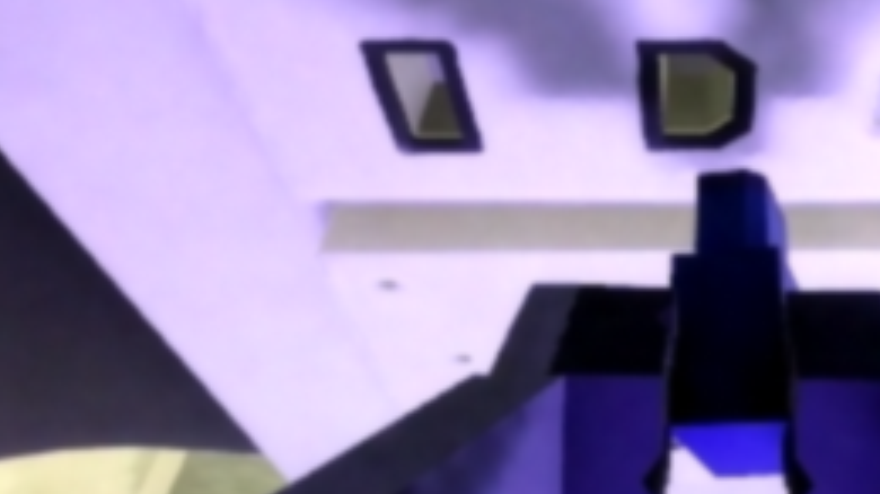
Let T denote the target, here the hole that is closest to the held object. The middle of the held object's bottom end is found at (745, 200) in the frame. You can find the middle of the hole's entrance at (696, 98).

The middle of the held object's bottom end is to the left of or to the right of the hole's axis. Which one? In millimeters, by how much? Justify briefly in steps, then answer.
Leading end at (745, 200), hole at (696, 98)
Gap along the axis ≈ 12.4 mm
Pushed straight in, it lands at (743, 119)
Its miss has a component of 46.2 px to the right
Scale that way ≈ 7.17 px/mm
Offset = 46.2 / 7.17 = 6.4 mm
Final answer: right, 6.4 mm
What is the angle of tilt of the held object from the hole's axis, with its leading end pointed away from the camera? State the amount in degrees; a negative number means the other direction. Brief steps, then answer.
If it were straight, the held object would be seen about 59° from end-on
It's seen about 65° from end-on
Its rear end leans 65 - 59 = 6° further from the camera, so its leading end points nearer to the camera
Final answer: -6
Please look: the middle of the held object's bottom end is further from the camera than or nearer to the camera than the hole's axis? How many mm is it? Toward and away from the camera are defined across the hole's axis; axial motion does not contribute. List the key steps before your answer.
Leading end at (745, 200), hole at (696, 98)
Gap along the axis ≈ 12.4 mm
Pushed straight in, it lands at (743, 119)
Its miss has a component of 20.9 px further from the camera
Scale that way ≈ 4.49 px/mm
Offset = 20.9 / 4.49 = 4.7 mm
Final answer: further, 4.7 mm
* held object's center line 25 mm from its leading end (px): (746, 431)
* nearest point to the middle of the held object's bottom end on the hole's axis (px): (694, 180)
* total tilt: 6 degrees
